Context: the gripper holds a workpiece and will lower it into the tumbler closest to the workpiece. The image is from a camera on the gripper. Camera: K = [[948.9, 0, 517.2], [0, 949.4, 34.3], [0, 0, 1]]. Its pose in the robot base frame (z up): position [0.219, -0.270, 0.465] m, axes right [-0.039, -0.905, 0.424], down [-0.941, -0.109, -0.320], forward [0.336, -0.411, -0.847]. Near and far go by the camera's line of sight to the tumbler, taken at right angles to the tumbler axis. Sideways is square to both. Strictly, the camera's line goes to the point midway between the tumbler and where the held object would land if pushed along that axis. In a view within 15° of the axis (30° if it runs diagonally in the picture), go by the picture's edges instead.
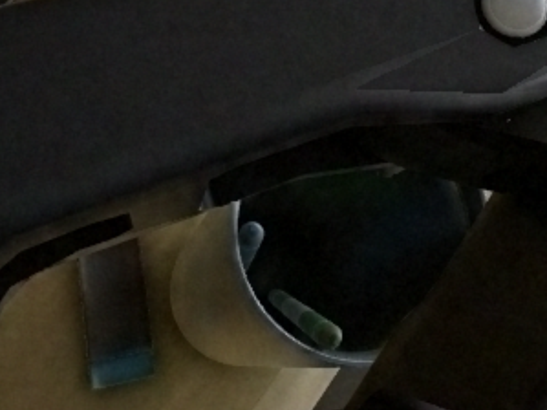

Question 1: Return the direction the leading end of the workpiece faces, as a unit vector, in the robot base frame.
[0.00, 0.00, -1.00]
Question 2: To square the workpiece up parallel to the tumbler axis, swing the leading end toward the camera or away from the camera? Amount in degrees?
Can't tell exactly from this view: somewhere between 22.0° toward and 35.0° away. I'd look again from closer, or from another side.
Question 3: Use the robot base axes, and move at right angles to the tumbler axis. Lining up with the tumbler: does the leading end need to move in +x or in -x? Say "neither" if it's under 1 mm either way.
-x
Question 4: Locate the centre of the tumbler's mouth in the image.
(369, 224)
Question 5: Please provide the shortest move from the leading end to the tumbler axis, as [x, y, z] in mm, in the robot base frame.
[-7.6, -9.7, 0.0]
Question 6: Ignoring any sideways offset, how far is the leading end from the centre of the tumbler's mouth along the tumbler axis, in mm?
45.0 mm
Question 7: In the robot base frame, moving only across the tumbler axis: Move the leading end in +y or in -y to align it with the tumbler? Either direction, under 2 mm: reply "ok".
-y
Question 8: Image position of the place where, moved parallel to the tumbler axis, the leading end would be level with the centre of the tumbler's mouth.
(337, 197)
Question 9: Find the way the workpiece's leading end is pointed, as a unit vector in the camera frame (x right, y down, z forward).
[-0.42, 0.32, 0.85]
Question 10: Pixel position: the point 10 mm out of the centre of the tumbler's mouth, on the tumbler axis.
(379, 218)
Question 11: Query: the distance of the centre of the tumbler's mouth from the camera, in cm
28.8 cm
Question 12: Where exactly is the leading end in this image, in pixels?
(384, 166)
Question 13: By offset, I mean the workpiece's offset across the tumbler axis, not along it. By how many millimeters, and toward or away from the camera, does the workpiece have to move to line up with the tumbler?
4.4 mm away from the camera.
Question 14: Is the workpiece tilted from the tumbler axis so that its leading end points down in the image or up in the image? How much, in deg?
Can't tell exactly from this view: probably between 47.0° up and 10.0° down. I'd look again from closer, or from another side.
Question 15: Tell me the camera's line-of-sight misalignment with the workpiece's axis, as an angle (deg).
21.1°
